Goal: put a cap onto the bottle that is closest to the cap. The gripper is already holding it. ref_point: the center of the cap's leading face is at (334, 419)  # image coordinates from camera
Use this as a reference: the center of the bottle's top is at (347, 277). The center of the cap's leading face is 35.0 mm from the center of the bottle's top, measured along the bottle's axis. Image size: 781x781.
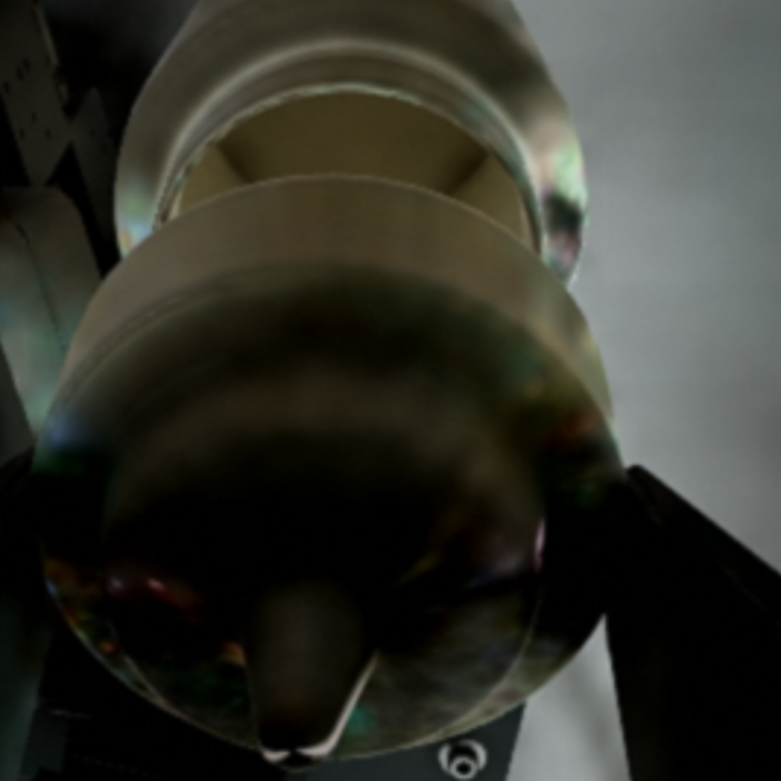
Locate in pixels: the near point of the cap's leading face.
(344, 171)

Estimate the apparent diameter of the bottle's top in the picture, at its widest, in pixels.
399 px

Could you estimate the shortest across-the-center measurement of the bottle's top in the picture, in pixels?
372 px

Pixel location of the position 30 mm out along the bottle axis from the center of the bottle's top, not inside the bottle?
(343, 372)

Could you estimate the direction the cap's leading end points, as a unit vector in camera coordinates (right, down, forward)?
[0.05, -0.46, 0.89]

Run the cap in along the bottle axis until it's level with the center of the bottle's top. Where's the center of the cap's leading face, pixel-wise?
(339, 301)

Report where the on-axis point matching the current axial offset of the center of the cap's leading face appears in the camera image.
(342, 391)

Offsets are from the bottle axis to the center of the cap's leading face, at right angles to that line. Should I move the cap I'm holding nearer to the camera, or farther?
I should move it nearer.

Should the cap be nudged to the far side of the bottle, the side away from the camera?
No

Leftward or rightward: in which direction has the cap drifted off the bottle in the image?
Leftward

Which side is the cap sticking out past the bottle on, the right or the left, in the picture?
left

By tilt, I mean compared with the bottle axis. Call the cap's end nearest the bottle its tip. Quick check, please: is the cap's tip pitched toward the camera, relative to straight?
Yes

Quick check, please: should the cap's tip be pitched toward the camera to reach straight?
No

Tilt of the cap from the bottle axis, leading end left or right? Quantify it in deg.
Right, 0.6 degrees

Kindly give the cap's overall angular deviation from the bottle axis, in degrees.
6.9 degrees
